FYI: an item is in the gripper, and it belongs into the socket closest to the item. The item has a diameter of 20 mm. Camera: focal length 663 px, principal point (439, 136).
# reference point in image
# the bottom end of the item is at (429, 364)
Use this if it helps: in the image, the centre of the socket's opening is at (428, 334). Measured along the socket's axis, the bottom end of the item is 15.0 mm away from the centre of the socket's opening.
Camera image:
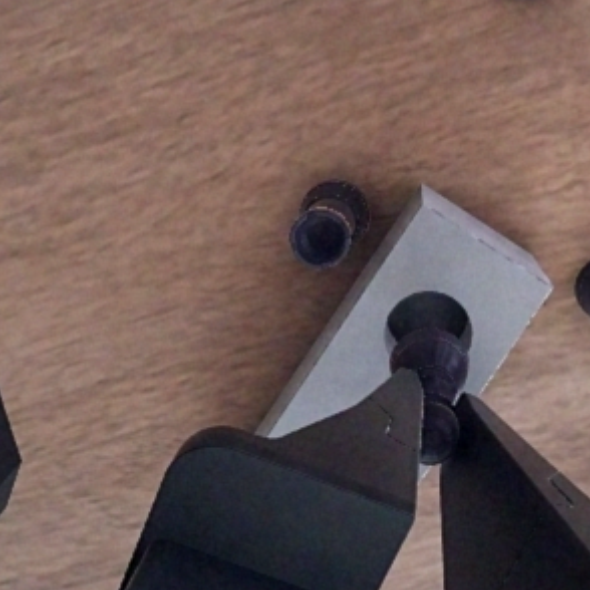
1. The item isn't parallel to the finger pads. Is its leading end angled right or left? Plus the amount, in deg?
left, 2°
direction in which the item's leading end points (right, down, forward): [-0.02, -0.24, 0.97]
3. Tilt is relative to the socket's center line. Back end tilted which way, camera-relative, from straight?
Away from the camera.
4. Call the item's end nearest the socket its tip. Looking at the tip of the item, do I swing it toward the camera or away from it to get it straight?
Away
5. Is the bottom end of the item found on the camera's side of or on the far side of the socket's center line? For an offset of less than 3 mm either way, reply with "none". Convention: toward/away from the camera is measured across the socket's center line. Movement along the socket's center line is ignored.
none
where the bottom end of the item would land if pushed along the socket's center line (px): (428, 340)
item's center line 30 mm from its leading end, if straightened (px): (432, 426)
